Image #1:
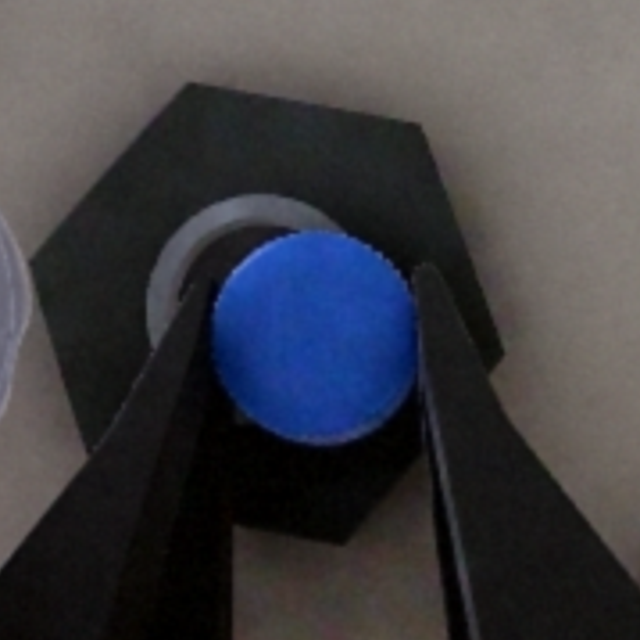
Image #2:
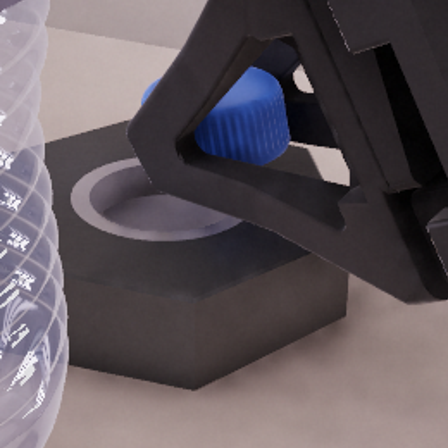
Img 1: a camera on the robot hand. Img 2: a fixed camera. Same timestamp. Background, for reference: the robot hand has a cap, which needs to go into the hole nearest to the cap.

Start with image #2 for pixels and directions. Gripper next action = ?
Swing the cap's tail end 8.0° to the right, pivoting on its leading end. Move the cap 11.4 mm to the left and 3.9 mm nearer to the camera. Then guide it straight in.
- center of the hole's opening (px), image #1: (258, 309)
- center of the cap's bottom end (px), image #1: (321, 345)
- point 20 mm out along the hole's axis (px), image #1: (244, 299)
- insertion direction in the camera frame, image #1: [-0.06, 0.16, 0.98]
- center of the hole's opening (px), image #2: (165, 196)
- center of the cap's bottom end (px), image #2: (220, 145)
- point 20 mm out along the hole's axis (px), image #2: (162, 110)
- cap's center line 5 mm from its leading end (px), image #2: (216, 123)
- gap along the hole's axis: 10.5 mm
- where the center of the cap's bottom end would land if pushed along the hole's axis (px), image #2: (220, 188)
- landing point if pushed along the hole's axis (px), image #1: (323, 346)
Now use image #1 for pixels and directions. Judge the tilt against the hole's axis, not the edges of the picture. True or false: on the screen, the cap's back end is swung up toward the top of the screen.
True
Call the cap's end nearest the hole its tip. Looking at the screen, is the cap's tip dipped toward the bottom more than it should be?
Yes
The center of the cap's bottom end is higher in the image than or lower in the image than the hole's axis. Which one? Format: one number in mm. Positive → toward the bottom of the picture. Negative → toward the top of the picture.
+5.9
